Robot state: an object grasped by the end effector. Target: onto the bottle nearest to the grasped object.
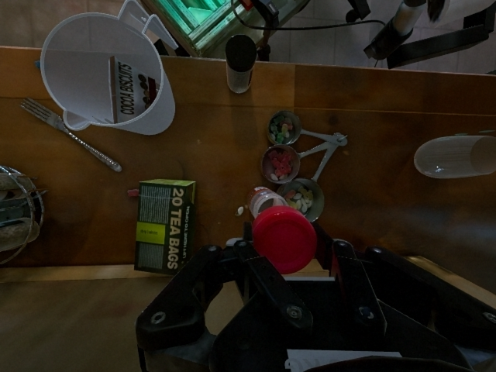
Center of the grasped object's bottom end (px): (280, 234)
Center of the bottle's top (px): (271, 211)
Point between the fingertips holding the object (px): (279, 230)
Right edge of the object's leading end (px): (310, 234)
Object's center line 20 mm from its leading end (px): (284, 244)
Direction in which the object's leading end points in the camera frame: [0.00, -0.14, 0.99]
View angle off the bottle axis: 18 degrees
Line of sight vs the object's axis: 25 degrees
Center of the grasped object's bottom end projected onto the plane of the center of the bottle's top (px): (262, 210)
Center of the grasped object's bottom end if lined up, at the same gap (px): (295, 236)

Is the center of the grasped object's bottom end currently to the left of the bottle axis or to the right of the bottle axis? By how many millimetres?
Left, 13.8 mm

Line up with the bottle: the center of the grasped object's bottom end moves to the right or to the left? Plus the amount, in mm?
Right, 13.8 mm

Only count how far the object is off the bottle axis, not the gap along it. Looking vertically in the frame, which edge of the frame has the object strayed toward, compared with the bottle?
The top edge

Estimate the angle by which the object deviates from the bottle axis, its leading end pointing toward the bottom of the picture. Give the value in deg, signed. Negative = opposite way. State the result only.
-3
